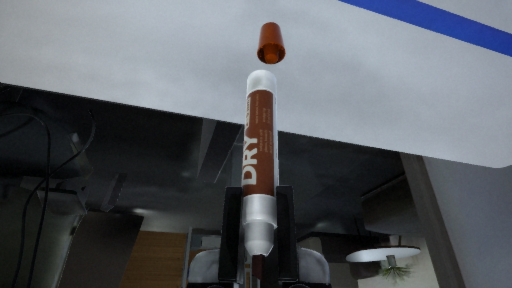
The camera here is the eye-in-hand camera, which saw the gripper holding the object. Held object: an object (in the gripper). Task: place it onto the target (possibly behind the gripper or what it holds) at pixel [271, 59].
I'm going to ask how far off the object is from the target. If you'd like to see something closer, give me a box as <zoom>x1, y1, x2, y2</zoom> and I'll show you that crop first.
<zoom>210, 30, 310, 130</zoom>
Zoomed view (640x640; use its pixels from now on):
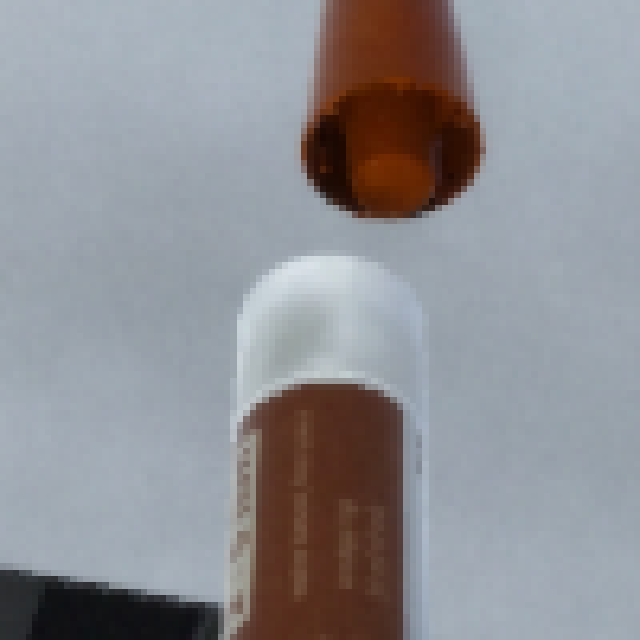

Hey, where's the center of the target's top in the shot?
[393, 189]

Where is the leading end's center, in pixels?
[331, 324]

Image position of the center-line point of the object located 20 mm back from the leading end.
[328, 474]

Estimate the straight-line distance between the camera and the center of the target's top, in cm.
19.9 cm

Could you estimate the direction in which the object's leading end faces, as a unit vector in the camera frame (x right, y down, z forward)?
[0.02, -0.81, 0.59]

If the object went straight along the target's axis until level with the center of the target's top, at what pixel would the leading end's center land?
[329, 172]

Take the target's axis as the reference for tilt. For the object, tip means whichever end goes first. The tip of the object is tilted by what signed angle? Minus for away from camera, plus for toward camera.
-6°

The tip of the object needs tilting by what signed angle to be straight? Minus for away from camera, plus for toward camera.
+6°

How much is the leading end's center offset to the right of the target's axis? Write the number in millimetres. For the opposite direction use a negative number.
-7

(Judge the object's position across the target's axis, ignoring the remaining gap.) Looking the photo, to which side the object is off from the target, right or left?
Left

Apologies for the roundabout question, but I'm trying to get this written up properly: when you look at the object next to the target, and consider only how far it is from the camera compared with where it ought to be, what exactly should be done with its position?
Move it farther from the camera

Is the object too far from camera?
No

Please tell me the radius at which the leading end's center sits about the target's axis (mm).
7
